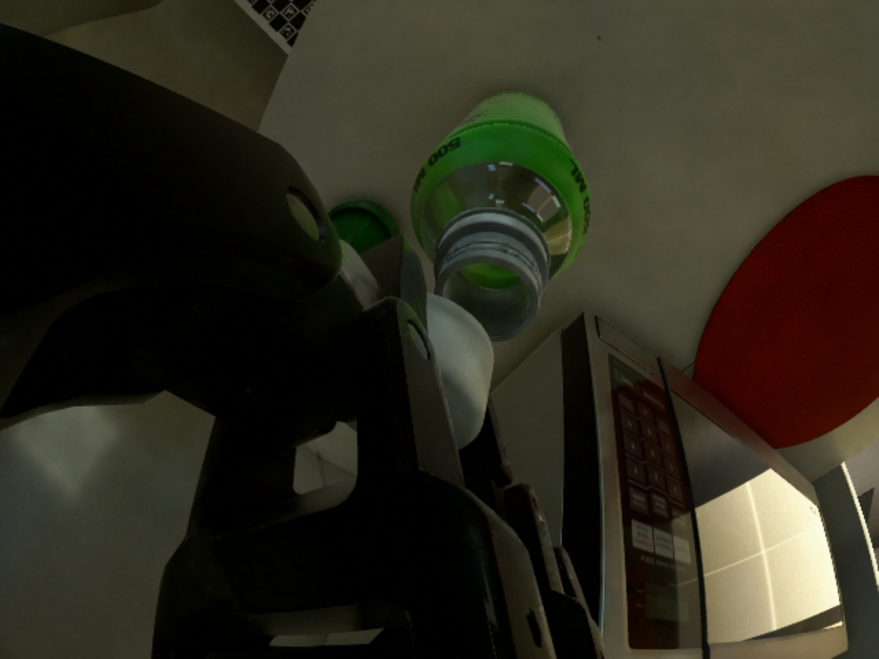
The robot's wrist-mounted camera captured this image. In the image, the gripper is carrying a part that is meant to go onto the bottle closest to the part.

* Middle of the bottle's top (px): [485, 302]
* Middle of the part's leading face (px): [422, 348]
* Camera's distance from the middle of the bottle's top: 9.4 cm
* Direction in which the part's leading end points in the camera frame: [0.21, -0.63, 0.75]
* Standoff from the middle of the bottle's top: 17.8 mm
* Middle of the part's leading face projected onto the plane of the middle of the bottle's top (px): [439, 299]

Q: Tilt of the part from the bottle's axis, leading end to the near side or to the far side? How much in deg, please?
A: 0 degrees

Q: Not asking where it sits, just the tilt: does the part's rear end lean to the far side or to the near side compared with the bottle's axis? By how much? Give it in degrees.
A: 0 degrees

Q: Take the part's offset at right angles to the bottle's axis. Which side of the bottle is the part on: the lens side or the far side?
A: the far side

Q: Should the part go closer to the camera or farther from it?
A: Closer

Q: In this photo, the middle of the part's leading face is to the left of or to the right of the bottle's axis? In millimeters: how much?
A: Left, 10.8 mm

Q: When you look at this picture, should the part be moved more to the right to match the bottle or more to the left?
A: right
